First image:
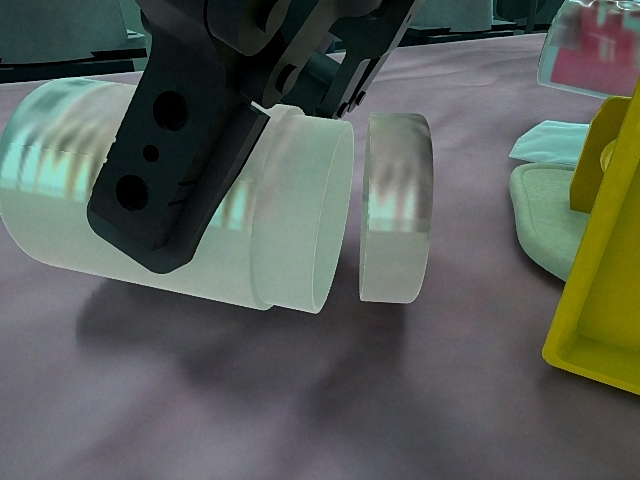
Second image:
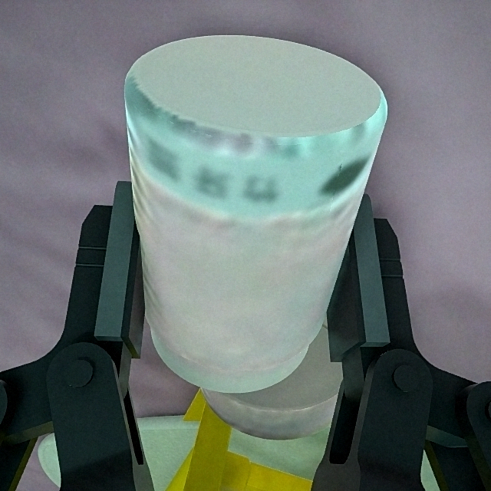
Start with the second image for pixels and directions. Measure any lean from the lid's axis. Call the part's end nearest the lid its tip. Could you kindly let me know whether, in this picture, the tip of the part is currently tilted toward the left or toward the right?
The tip is tilted toward the left.
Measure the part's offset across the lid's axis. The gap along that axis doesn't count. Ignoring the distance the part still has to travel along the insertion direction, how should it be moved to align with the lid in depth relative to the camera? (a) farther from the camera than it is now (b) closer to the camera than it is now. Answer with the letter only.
b
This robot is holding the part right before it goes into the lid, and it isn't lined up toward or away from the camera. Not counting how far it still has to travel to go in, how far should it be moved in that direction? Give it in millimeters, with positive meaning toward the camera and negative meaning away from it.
+0.8 mm
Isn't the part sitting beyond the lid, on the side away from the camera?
Yes
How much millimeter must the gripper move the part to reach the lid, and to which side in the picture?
13.2 mm to the right
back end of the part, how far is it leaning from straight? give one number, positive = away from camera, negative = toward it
-6°
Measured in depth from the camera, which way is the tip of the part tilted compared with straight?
Away from the camera
